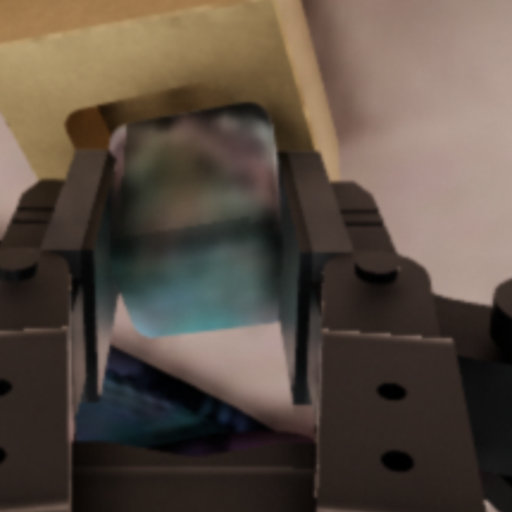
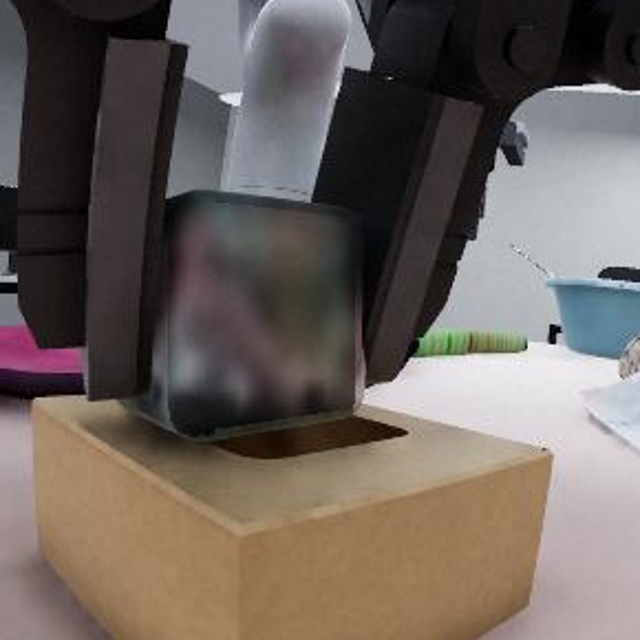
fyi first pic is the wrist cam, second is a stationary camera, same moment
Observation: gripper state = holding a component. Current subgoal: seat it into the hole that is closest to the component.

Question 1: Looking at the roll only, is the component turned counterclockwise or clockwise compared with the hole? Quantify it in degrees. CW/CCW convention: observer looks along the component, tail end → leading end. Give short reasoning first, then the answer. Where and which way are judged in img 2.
Across its leading end, its midline runs from (141, 425) to (313, 404)
Matched to the hole, that would run from (145, 427) to (308, 403)
So it's rolled about 5° clockwise
So: 5° clockwise
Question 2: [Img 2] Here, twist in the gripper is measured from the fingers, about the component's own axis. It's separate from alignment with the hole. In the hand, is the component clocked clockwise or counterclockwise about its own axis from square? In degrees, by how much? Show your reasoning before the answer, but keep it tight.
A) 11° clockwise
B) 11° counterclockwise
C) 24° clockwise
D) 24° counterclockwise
Across its leading end, its midline runs from (141, 425) to (313, 404)
Square in the fingers, that would run from (136, 422) to (322, 407)
So it's rolled about 11° counterclockwise
So: B
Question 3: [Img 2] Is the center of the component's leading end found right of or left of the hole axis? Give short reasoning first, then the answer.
Leading end at (233, 414), hole at (273, 421)
Gap along the axis ≈ 1.2 mm
Pushed straight in, it lands at (233, 424)
Its miss has a component of 40.3 px left
Scale that way ≈ 7.83 px/mm
Offset = 40.3 / 7.83 = 5.1 mm
So: Left
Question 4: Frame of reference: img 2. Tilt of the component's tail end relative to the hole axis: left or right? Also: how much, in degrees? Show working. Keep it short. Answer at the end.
Leading end at (233, 414)
20 mm back along its center line: (234, 250)
If it were straight, that would be at (246, 251)
The difference has a component of 11.6 px left
At about 8.21 px/mm, that's 11.6 / 8.21 = 1.4 mm
Its tail end leans asin(1.4 / 20) = 4° that way, so its leading end points right
So: 4° left
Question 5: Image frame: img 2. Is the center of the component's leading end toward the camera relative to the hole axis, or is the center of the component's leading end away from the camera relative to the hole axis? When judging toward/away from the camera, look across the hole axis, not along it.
Toward
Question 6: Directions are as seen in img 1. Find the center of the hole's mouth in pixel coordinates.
(164, 159)
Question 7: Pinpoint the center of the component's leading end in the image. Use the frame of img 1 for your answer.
(200, 160)
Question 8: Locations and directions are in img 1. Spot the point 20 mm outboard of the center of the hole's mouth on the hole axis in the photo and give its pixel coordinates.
(151, 253)
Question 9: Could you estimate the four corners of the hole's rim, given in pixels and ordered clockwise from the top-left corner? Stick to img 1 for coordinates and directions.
(53, 107), (222, 79), (267, 207), (114, 227)
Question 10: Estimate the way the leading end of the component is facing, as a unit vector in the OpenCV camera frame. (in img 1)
[0.01, -0.71, 0.71]
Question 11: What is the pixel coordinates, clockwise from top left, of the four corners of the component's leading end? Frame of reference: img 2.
(108, 407), (263, 392), (377, 421), (187, 450)
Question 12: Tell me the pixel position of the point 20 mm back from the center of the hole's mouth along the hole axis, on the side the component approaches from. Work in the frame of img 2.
(286, 266)
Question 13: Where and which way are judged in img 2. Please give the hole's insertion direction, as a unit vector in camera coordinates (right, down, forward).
[-0.10, 0.99, 0.13]
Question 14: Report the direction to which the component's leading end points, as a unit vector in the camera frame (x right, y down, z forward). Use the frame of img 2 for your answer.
[-0.03, 0.99, 0.14]
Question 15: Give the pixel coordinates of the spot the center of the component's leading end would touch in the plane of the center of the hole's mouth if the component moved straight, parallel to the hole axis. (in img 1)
(200, 154)
